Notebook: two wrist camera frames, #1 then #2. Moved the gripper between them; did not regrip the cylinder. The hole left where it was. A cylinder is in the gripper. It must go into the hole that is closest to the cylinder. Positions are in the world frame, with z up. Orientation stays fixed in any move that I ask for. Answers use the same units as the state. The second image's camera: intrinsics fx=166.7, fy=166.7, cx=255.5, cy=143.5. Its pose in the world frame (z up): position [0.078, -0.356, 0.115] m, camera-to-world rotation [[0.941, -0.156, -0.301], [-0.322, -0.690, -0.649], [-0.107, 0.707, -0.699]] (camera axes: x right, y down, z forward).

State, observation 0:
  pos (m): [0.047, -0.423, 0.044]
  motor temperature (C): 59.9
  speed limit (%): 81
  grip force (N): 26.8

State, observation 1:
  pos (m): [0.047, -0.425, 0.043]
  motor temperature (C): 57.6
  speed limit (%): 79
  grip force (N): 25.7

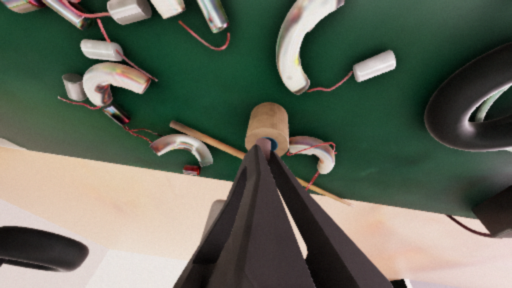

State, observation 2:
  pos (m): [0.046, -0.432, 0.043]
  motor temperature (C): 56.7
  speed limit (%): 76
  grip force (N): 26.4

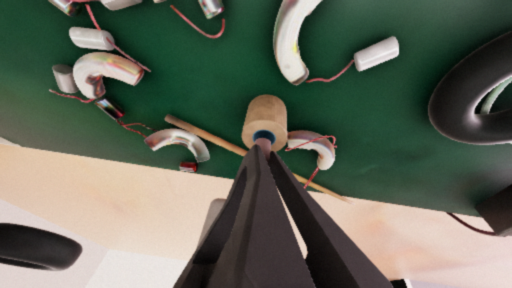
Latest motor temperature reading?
56.7 C
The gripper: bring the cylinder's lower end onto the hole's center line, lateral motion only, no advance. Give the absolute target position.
[0.046, -0.432, 0.043]
